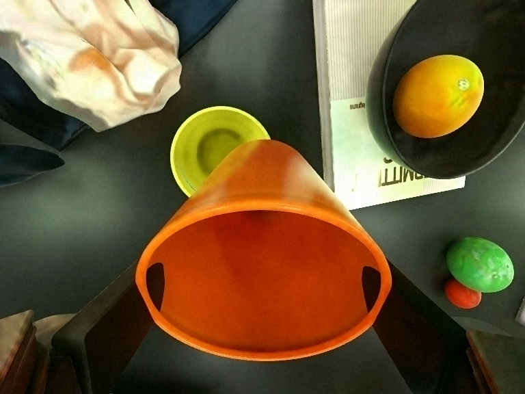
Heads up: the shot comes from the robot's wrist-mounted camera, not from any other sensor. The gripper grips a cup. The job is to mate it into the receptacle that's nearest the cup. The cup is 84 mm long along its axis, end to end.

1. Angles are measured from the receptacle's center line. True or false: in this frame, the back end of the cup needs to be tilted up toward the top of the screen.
True
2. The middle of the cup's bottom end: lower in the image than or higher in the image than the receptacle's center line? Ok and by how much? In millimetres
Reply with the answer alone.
10 mm lower
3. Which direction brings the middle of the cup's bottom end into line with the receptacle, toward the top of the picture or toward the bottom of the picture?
up
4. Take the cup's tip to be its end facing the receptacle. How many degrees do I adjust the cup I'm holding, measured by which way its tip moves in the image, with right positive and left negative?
-11°
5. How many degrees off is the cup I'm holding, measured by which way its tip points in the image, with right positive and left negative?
11°
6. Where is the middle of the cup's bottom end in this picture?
(264,181)
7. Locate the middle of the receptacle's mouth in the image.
(224,161)
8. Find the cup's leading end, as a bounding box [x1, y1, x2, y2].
[223, 140, 305, 214]
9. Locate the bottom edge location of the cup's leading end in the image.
(264,214)
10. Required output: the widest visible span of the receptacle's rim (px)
100
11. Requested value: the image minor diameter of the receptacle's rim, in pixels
97
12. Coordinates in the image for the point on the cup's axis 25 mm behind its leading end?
(264,202)
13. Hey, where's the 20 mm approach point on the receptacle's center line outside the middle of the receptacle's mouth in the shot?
(225,163)
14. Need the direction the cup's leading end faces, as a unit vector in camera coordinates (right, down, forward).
[0.01, -0.53, 0.85]
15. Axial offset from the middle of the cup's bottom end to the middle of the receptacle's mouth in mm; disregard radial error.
Can't tell exactly when looking along the axis: about 26 to 44 mm. A look from the side would help.
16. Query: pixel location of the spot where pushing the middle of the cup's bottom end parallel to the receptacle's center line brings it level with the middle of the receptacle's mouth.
(256,173)
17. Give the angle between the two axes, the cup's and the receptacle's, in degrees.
21
